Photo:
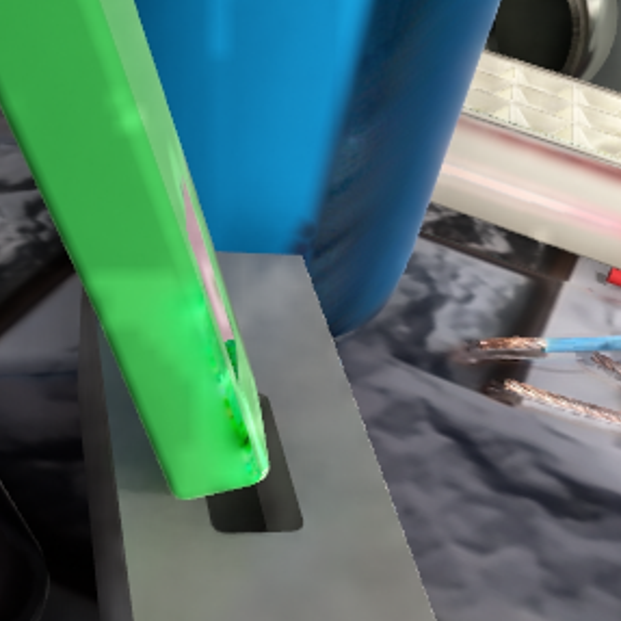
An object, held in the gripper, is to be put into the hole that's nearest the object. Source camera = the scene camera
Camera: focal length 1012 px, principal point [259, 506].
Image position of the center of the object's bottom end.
[228, 461]
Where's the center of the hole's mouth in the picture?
[242, 457]
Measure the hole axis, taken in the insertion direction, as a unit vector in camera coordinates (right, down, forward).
[-0.17, 0.68, 0.72]
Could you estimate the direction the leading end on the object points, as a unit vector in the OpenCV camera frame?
[0.24, 0.65, 0.73]
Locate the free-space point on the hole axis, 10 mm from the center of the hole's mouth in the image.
[254, 401]
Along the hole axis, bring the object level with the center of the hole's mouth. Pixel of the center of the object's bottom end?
[225, 475]
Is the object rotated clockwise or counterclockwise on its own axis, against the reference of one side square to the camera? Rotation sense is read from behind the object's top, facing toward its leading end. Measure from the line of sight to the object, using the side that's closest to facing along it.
Clockwise
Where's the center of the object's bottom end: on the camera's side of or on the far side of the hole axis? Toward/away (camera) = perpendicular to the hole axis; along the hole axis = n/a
Camera's side
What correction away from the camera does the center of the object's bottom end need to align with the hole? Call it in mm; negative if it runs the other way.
4.0
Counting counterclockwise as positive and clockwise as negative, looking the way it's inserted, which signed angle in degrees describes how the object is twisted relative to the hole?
-6°
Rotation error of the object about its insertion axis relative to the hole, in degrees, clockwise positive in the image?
+6
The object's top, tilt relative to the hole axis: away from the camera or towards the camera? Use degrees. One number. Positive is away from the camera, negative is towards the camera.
-5
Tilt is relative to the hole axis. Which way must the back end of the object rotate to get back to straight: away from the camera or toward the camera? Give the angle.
Away from the camera, 5°
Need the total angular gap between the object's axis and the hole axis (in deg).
23°
